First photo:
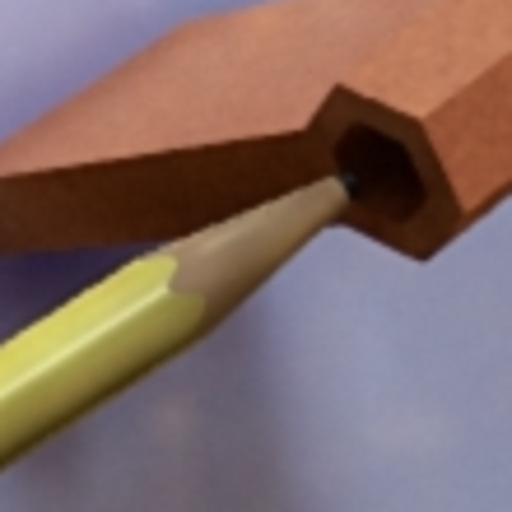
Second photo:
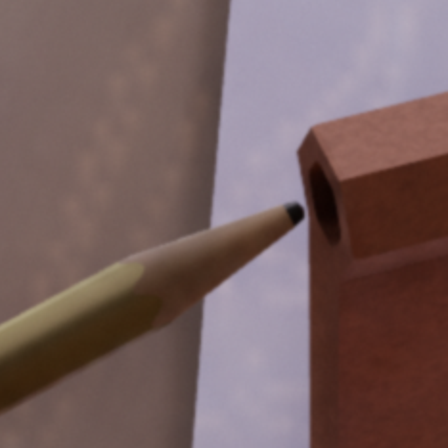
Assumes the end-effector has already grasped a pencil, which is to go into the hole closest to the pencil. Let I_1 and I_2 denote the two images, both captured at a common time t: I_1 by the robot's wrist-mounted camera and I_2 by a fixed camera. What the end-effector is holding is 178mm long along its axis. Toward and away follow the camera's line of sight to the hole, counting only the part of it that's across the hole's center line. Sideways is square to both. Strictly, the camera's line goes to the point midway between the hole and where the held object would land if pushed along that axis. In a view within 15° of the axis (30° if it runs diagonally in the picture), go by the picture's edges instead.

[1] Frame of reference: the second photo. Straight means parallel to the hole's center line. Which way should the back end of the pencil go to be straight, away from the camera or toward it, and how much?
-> Toward the camera, 11 degrees.

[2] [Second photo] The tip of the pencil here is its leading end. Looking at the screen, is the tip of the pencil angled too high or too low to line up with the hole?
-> Too high
